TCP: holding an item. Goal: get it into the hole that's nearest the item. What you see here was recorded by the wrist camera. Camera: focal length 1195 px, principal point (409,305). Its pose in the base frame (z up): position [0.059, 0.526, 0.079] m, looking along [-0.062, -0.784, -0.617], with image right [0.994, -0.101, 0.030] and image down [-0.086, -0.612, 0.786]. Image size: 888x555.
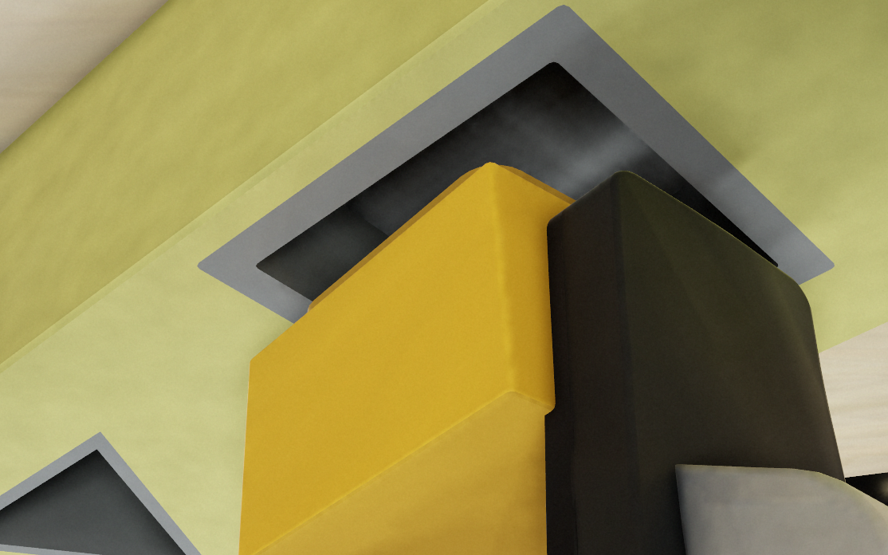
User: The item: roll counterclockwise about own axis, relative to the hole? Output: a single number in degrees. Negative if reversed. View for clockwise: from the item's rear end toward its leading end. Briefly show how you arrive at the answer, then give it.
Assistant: Across its leading end, its midline runs from (382,238) to (607,344)
Matched to the hole, that would run from (399,226) to (590,353)
So it's rolled about 9° counterclockwise
Answer: 9
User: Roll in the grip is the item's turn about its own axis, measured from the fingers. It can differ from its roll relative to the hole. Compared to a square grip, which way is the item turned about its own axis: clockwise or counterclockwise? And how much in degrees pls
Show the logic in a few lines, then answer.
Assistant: Across its leading end, its midline runs from (382,238) to (607,344)
Square in the fingers, that would run from (382,238) to (607,343)
So it's rolled about 0°
Answer: 0°
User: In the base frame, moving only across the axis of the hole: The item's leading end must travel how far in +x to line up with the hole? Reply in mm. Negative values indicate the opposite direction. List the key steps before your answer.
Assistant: Move right ≈ 1.8 mm, along [1.00, 0.03, 0.00]
Move away from the camera ≈ -2.2 mm, along [0.03, -1.00, 0.00]
x: 1.8 × 1.0 + -2.2 × 0.03 = 1.7 mm
Answer: 1.7
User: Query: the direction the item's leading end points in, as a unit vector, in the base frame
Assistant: [0.00, 0.04, -1.00]
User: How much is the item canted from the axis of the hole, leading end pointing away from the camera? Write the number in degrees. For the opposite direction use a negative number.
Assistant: -2
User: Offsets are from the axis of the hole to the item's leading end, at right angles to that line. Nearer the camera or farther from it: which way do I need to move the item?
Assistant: Nearer the camera.
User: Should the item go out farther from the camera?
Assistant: No
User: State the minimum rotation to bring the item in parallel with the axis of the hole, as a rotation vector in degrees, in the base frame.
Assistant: [-2, 0, 0]
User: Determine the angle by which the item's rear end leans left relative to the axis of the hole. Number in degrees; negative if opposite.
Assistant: 0
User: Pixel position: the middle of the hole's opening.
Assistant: (519,266)
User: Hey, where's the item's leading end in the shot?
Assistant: (502,294)
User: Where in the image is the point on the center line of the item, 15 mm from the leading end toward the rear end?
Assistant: (515,444)
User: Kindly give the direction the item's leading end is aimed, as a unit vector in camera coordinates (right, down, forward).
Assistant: [-0.03, -0.81, 0.59]
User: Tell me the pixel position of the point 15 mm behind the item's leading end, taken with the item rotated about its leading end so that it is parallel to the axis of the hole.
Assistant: (516,440)
